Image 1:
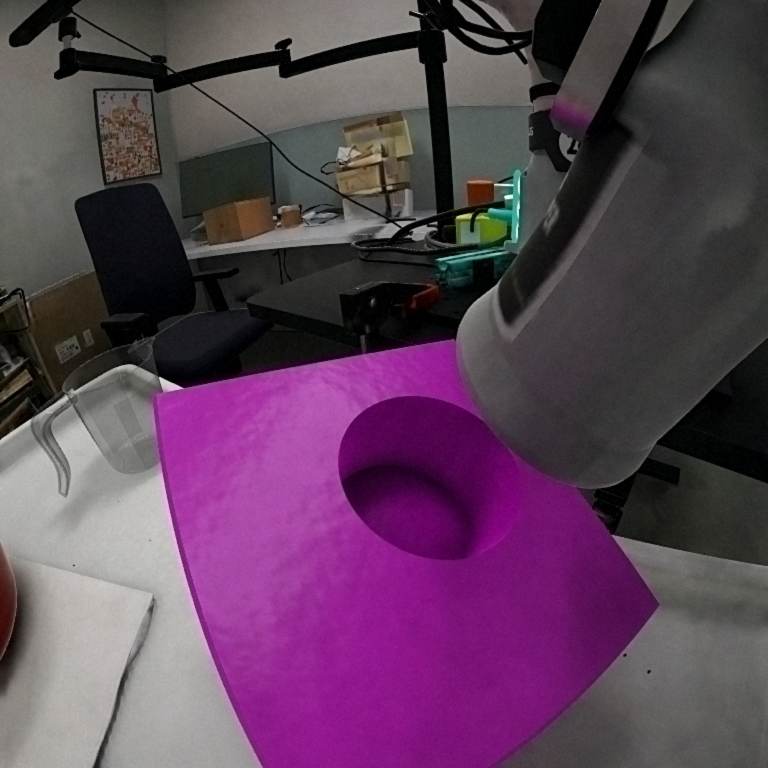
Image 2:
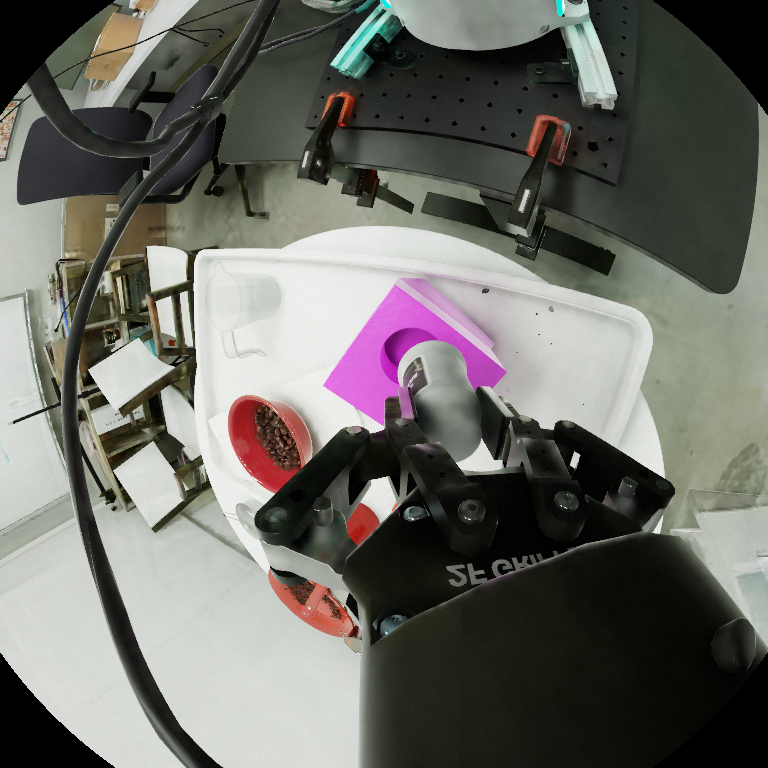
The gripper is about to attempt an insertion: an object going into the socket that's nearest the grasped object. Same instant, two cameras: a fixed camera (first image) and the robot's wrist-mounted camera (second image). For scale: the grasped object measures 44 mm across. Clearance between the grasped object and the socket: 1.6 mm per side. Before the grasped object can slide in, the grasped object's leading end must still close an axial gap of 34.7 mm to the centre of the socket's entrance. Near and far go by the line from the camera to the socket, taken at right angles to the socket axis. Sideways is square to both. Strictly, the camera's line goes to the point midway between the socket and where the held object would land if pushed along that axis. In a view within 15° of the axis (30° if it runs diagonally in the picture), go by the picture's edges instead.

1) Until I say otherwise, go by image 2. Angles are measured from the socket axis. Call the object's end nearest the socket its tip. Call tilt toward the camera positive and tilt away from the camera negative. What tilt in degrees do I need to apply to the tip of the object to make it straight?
-7°
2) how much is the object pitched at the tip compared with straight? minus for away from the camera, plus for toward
+7°
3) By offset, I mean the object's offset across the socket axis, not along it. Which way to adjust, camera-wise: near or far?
Far.
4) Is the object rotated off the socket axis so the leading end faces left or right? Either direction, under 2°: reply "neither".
Left
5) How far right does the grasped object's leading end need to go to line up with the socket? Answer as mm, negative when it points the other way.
-13.1
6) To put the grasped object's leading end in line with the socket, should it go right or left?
Left
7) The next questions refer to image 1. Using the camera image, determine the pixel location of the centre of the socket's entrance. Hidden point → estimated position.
(435, 467)
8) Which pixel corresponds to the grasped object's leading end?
(558, 383)
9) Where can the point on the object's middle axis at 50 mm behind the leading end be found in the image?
(732, 159)
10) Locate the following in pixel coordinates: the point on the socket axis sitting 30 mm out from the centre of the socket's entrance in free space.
(485, 380)
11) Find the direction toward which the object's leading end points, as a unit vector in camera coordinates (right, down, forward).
[-0.25, 0.58, 0.77]
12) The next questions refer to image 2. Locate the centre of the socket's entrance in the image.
(412, 358)
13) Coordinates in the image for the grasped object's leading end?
(432, 371)
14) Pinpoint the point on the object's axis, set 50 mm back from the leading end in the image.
(445, 418)
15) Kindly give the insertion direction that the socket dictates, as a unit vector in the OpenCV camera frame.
[0.08, -0.40, 0.91]
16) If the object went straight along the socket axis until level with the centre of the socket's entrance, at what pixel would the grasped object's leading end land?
(429, 354)
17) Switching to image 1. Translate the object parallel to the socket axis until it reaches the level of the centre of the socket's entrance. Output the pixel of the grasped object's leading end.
(485, 480)
